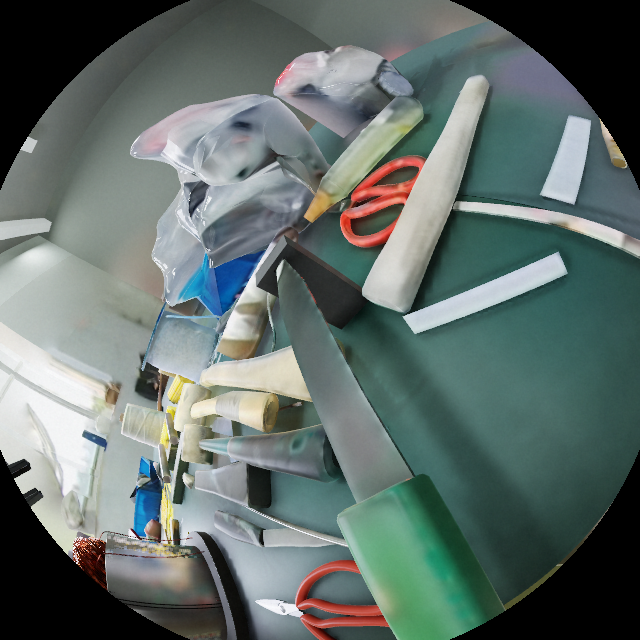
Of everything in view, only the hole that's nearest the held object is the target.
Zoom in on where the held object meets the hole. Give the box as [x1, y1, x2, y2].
[230, 230, 330, 330]
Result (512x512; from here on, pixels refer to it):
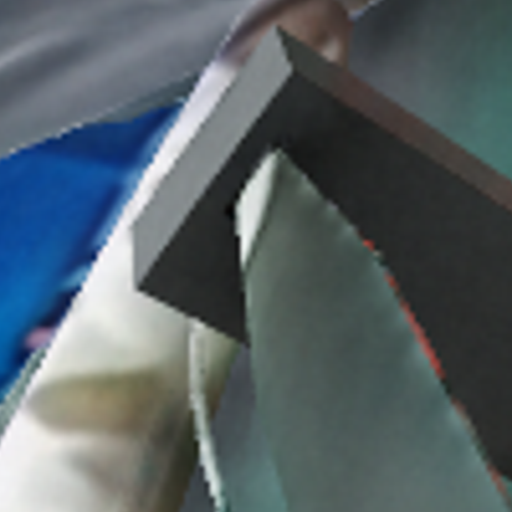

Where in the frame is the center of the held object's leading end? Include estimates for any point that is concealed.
(260, 178)

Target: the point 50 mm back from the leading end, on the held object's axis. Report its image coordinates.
(383, 425)

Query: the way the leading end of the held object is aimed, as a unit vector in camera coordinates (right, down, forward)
[-0.33, -0.59, 0.74]

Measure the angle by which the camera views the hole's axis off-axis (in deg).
26°

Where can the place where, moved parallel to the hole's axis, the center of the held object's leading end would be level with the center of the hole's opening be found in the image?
(260, 178)

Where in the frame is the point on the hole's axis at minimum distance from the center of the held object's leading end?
(260, 178)

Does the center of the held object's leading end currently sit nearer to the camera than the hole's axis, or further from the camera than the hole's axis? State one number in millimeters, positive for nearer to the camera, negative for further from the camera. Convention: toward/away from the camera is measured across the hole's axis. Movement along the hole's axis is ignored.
0
